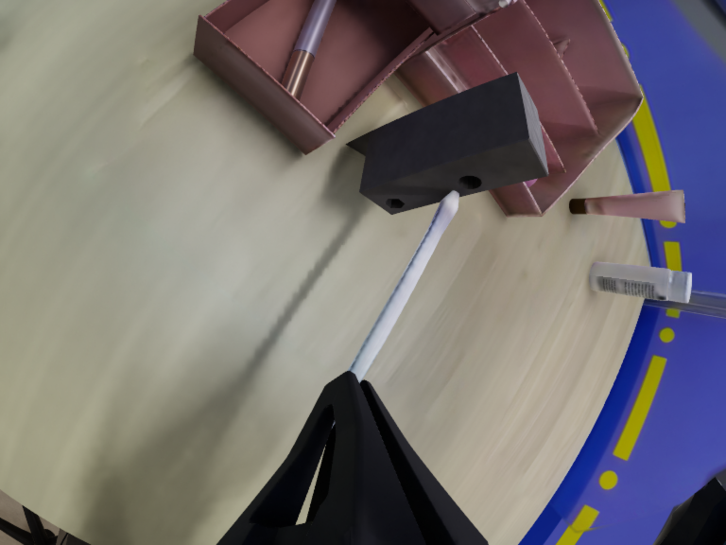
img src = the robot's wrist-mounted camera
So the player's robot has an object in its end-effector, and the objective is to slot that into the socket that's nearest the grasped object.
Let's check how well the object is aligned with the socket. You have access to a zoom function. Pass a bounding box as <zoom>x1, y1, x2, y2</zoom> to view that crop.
<zoom>400, 160, 500, 260</zoom>
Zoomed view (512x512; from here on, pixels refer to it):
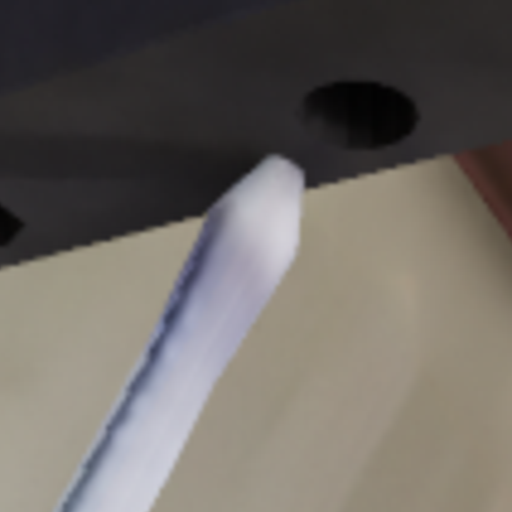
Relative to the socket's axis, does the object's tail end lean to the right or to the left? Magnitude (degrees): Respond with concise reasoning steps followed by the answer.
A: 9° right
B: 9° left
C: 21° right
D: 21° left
Leading end at [283, 171]
30 mm back along its center line: [146, 427]
If it were straight, that would be at [271, 470]
The difference has a component of 125.3 px to the left
At about 11.73 px/mm, that's 125.3 / 11.73 = 10.7 mm
Its tail end leans asin(10.7 / 30) = 21° that way, so its leading end points to the right
Answer: D
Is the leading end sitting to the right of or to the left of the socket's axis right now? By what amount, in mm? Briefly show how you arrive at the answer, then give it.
Leading end at [283, 171], socket at [357, 115]
Gap along the axis ≈ 0.7 mm
Pushed straight in, it lands at [283, 164]
Its miss has a component of 73.2 px to the left
Scale that way ≈ 11.02 px/mm
Offset = 73.2 / 11.02 = 6.6 mm
Answer: Left, 6.6 mm
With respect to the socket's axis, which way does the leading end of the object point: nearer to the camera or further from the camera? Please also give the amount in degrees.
Further, 6°
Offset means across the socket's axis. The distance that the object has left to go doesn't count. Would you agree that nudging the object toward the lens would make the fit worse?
No
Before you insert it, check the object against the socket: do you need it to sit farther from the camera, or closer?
Closer
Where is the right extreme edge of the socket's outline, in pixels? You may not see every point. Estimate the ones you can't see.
[419, 118]
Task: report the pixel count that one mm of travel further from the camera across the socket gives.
6.4
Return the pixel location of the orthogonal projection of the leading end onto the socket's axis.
[357, 122]
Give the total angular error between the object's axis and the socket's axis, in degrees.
22°
